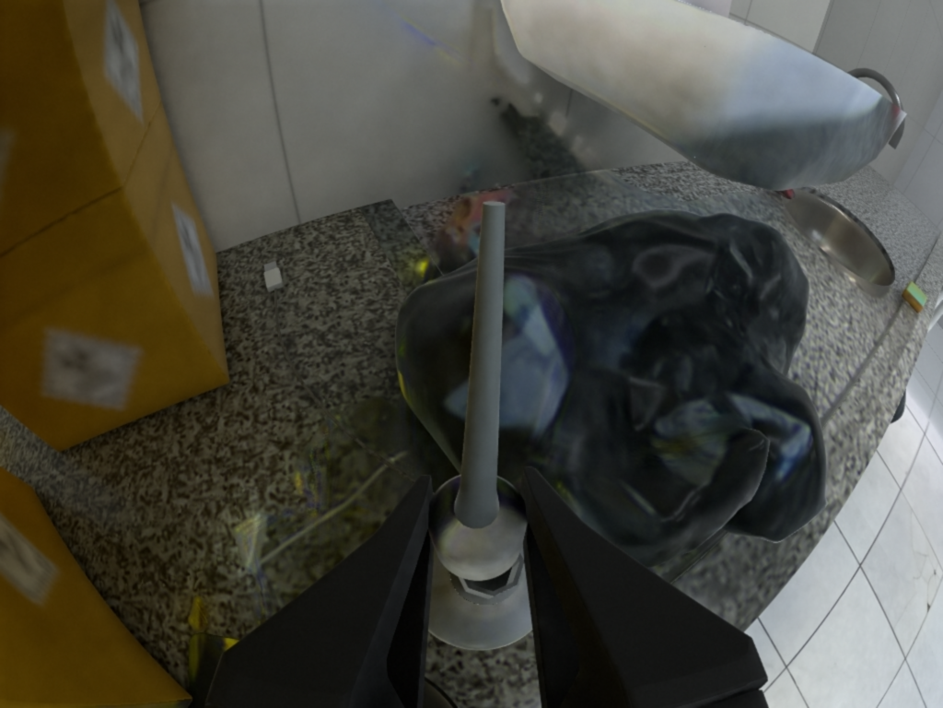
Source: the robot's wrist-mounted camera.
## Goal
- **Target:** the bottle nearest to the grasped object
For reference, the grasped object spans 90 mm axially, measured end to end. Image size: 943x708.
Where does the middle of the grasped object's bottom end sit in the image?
(478, 538)
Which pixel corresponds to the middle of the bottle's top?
(491, 563)
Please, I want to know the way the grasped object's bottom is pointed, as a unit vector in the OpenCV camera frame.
[0.03, 0.69, 0.73]
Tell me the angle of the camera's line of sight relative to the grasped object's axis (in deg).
19°
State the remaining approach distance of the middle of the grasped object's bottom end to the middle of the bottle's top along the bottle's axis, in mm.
Hard to tell when looking along the axis: probably 3 to 17 mm. A look from the side would help.
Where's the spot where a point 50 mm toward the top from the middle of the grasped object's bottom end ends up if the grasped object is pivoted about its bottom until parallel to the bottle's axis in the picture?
(500, 481)
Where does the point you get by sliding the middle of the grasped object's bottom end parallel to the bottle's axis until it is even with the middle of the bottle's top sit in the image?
(476, 543)
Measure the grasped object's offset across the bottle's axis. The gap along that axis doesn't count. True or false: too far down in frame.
False
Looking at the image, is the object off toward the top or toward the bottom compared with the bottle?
It's off toward the top of the image.
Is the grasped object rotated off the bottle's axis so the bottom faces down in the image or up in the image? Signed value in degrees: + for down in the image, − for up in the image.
7
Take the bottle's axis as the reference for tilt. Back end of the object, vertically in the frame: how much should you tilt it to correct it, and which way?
7°, down
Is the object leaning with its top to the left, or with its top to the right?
Top to the left
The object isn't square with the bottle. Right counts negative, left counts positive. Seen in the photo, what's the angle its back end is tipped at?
5°
